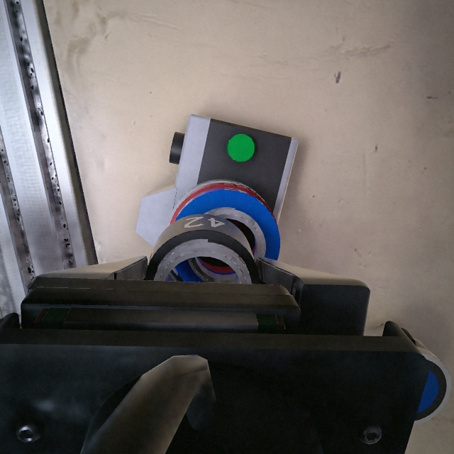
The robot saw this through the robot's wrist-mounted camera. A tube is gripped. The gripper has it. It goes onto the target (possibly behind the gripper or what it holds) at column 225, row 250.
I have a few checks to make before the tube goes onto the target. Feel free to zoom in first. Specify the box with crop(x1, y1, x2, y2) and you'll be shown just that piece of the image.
crop(130, 130, 350, 350)
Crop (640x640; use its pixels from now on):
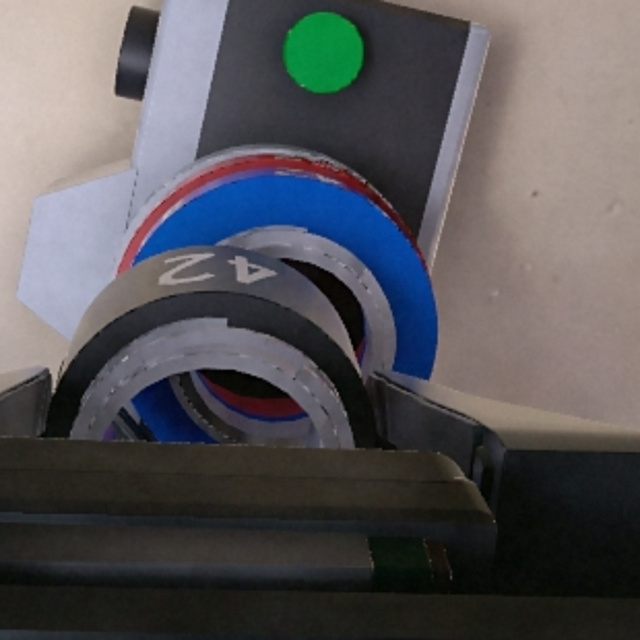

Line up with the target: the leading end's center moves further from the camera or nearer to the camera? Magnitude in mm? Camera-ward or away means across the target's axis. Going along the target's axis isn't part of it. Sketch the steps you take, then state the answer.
Leading end at (211, 384), target at (279, 350)
Gap along the axis ≈ 7.2 mm
Pushed straight on, it lands at (211, 372)
Its miss has a component of 17.5 px further from the camera
Scale that way ≈ 5.42 px/mm
Offset = 17.5 / 5.42 = 3.2 mm
Answer: Nearer, 3.2 mm

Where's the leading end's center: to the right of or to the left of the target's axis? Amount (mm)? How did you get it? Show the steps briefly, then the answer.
Leading end at (211, 384), target at (279, 350)
Gap along the axis ≈ 7.2 mm
Pushed straight on, it lands at (211, 372)
Its miss has a component of 69.2 px to the left
Scale that way ≈ 5.62 px/mm
Offset = 69.2 / 5.62 = 12.3 mm
Answer: Left, 12.3 mm

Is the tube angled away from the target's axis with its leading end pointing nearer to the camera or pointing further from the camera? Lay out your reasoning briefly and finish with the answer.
If it were straight, the tube would be seen about 17° from end-on
It's seen about 22° from end-on
Its tail end leans 22 - 17 = 5° further from the camera, so its leading end points nearer to the camera
Answer: Nearer

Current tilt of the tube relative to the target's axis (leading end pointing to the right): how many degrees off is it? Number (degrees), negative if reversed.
0
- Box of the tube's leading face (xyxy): [64, 244, 355, 515]
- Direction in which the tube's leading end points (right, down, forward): [-0.06, -0.29, 0.95]
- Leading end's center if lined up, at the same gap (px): (281, 361)
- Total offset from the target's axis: 12.7 mm
